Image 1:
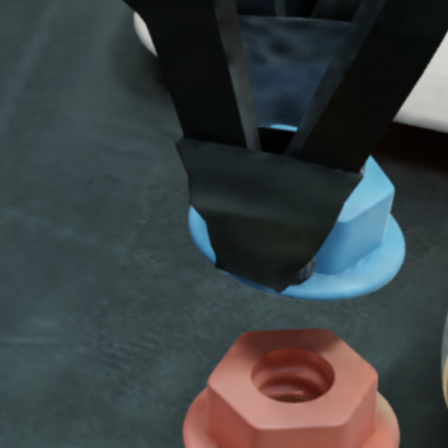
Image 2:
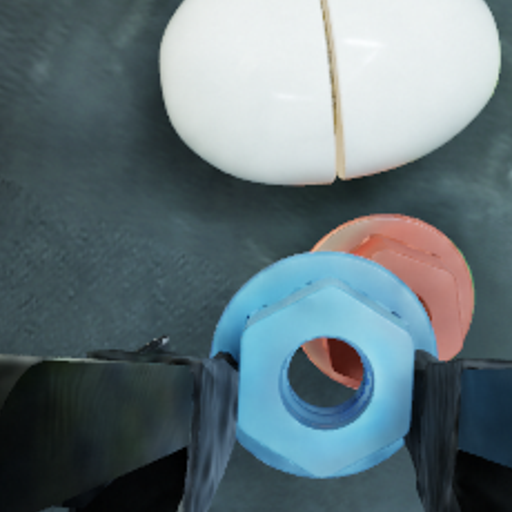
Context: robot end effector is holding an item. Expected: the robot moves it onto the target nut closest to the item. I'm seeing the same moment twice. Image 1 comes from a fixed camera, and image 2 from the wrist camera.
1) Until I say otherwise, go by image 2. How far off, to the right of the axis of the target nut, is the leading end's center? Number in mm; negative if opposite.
-12.8

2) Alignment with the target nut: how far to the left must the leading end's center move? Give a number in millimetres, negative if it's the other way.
-12.8

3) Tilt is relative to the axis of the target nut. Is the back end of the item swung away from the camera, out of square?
No

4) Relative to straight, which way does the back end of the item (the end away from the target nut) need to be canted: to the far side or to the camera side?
Far side

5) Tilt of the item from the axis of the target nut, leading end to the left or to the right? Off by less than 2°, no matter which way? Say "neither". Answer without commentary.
neither
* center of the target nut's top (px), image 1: (292, 375)
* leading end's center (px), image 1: (295, 239)
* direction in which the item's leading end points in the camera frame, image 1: [-0.18, 0.82, 0.55]
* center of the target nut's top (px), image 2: (394, 324)
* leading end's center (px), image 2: (325, 363)
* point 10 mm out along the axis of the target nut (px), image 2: (404, 342)
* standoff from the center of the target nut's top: 16.6 mm
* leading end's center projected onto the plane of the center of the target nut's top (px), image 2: (317, 329)
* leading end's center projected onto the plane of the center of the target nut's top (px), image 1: (293, 321)
